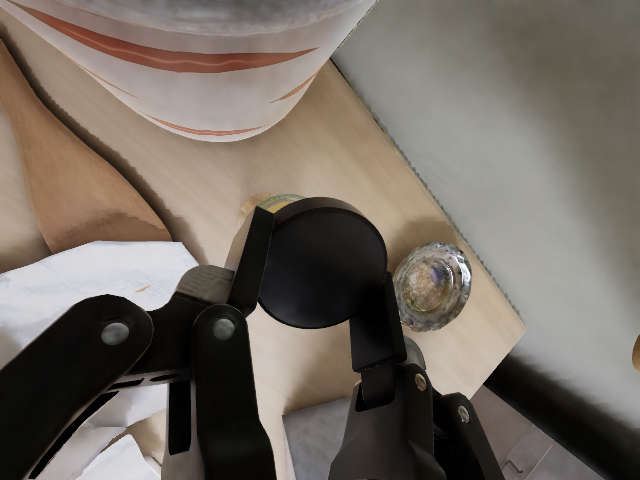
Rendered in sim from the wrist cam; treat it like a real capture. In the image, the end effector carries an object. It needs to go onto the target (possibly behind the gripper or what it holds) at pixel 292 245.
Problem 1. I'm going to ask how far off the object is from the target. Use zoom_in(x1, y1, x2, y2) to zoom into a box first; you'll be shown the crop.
zoom_in(180, 180, 390, 390)
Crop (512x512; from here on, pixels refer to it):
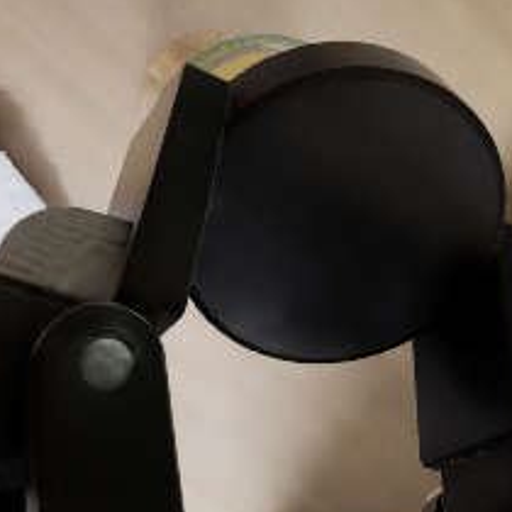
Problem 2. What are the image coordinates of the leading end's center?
(331, 192)
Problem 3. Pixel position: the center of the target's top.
(274, 159)
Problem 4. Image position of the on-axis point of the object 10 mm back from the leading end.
(345, 224)
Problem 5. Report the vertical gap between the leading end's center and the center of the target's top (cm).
2.54 cm
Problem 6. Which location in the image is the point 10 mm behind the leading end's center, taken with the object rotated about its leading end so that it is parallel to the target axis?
(351, 209)
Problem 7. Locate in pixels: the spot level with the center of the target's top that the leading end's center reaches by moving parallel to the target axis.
(294, 161)
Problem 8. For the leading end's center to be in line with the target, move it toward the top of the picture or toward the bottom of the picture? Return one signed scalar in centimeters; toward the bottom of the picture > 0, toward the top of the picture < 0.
-0.06
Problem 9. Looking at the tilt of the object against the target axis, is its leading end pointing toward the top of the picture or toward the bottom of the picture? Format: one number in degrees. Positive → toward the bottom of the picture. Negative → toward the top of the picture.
-14
